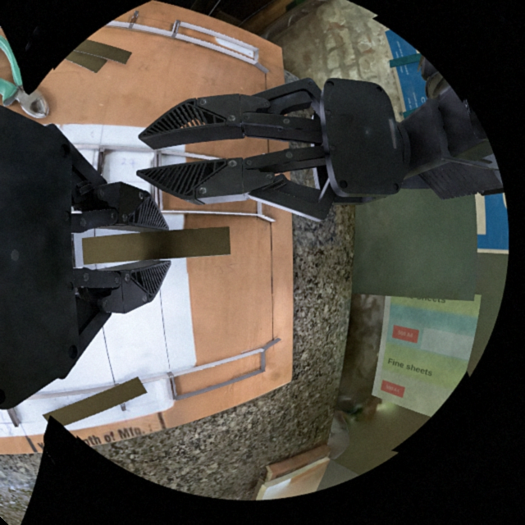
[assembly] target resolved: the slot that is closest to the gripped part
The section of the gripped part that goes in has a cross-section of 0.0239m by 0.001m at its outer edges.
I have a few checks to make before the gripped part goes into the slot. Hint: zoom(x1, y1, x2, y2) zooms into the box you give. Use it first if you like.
zoom(50, 200, 160, 310)
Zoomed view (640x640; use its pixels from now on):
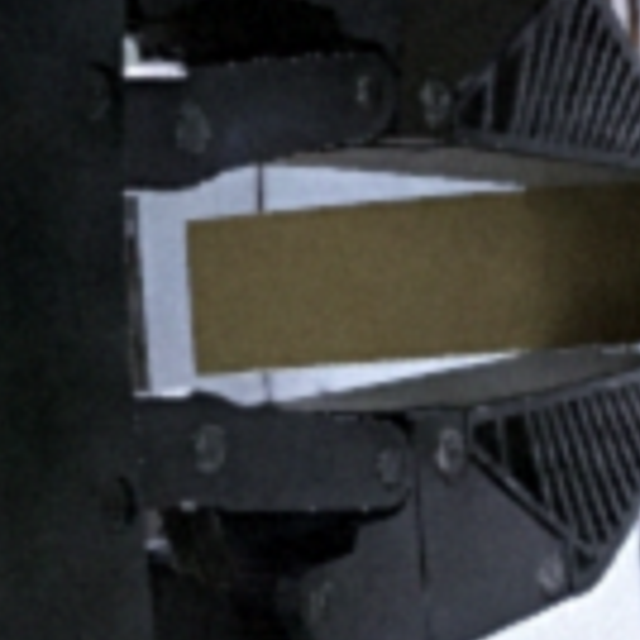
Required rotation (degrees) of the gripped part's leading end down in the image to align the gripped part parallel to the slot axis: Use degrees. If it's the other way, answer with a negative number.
0
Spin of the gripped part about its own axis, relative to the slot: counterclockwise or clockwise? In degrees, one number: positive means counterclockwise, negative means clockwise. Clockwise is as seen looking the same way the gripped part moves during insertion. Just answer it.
0
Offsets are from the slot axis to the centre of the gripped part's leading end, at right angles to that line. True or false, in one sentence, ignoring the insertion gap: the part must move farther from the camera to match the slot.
False, it must not move farther from the camera.
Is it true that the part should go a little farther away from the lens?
No
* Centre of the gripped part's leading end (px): [189, 299]
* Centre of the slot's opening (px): [135, 318]
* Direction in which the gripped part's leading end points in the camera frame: [-0.98, 0.07, -0.21]
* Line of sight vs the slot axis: 61°
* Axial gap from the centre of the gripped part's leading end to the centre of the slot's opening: 7 mm
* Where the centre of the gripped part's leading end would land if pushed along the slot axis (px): [152, 303]
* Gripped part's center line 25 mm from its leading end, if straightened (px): [332, 286]
